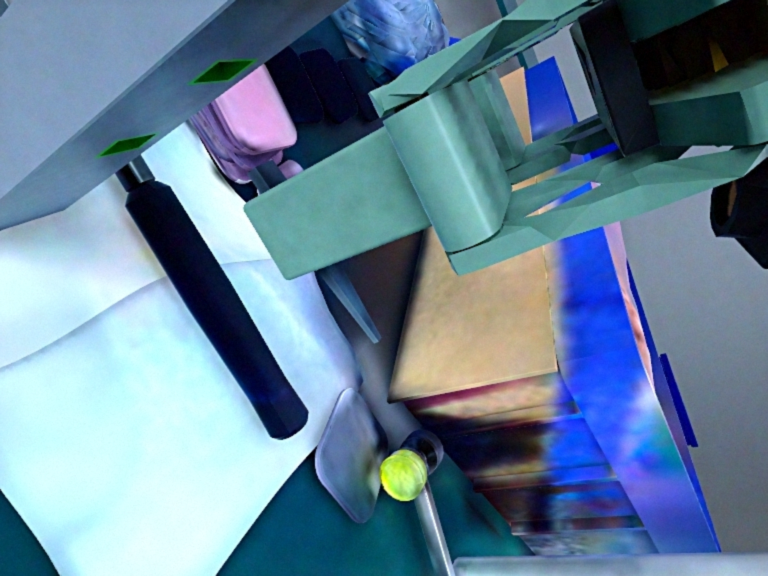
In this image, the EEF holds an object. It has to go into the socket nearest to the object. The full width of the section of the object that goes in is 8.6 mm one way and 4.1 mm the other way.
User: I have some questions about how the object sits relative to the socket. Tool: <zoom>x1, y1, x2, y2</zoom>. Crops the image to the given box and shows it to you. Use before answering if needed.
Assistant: <zoom>120, 30, 310, 220</zoom>
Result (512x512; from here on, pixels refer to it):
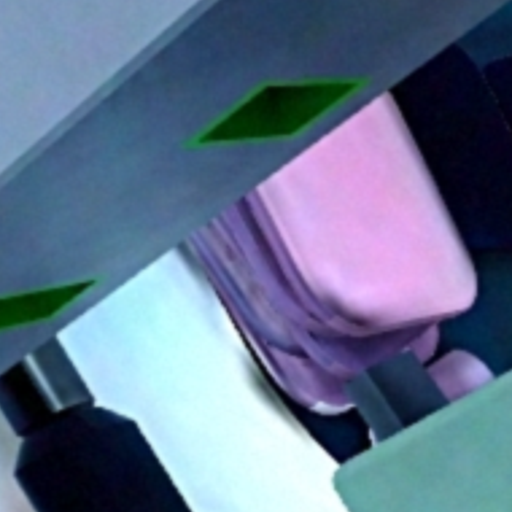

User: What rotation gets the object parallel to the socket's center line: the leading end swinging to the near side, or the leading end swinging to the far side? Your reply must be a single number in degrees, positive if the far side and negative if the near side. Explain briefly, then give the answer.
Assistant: If it were straight, the object would be seen about 86° from end-on
It's seen about 83° from end-on
Its back end leans 86 - 83 = 3° to the near side, so its leading end points to the far side
Answer: -3

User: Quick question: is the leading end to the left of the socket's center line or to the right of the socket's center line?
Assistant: left

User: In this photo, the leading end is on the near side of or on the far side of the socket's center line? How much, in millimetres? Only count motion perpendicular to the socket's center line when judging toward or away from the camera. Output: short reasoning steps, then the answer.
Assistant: Leading end at x=377, y=367, socket at x=280, y=112
Gap along the axis ≈ 24.5 mm
Pushed straight in, it lands at x=248, y=137
Its miss has a component of 8.6 px to the far side
Scale that way ≈ 2.97 px/mm
Offset = 8.6 / 2.97 = 2.9 mm
Answer: far side, 2.9 mm
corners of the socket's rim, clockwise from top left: x=195, y=142, x=266, y=86, x=359, y=83, x=291, y=134
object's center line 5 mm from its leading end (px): x=405, y=409
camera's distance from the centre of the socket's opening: 13.9 cm
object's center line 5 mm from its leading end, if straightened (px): x=402, y=411
